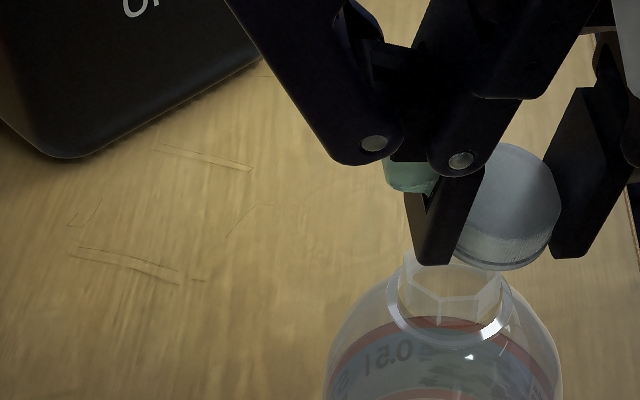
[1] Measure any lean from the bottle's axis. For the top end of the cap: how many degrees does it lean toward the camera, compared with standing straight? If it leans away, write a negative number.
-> +11°
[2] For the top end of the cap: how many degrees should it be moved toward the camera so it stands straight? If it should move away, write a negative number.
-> -11°
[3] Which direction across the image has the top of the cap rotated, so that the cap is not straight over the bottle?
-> Right
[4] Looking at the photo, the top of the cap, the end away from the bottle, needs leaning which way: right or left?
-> left
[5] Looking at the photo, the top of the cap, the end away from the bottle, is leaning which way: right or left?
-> right
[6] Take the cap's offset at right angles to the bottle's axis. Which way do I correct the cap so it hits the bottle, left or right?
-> left
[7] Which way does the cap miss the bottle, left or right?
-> right
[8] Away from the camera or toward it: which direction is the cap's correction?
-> Toward the camera.
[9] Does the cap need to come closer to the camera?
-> Yes.
